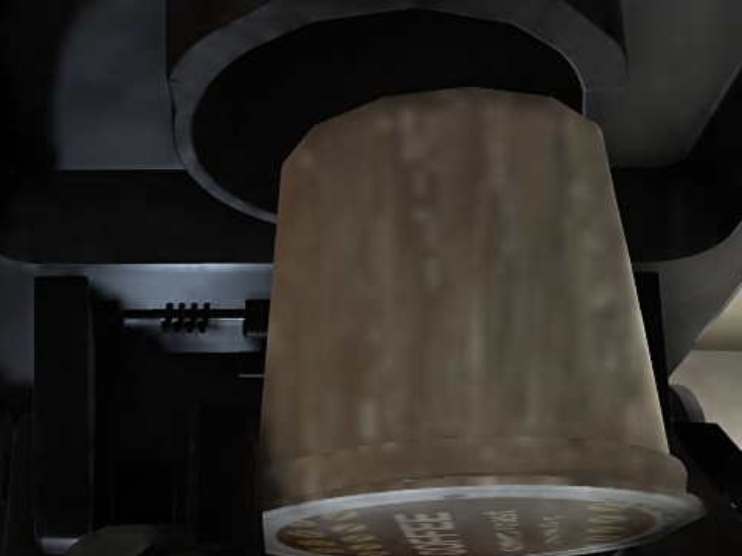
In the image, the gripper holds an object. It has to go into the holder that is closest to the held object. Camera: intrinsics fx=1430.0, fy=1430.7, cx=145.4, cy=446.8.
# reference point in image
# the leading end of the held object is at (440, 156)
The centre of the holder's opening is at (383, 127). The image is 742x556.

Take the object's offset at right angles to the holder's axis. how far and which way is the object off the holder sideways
6 mm right
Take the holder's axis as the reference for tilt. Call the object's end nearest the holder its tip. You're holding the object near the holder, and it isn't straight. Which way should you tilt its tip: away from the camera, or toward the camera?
away
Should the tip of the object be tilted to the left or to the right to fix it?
The tip should be tilted to the left.
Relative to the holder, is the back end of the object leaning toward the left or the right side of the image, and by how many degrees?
Toward the left side, 2 degrees
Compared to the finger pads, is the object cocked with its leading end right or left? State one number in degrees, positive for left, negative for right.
3
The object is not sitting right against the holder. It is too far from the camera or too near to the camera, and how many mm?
Too near to the camera, by 2 mm.
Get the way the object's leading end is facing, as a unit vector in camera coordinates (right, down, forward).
[-0.01, -0.98, 0.22]
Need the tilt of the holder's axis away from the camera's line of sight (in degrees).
57 degrees
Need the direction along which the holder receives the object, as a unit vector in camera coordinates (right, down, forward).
[0.00, -0.93, 0.36]
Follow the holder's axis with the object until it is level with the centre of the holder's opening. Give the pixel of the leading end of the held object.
(436, 112)
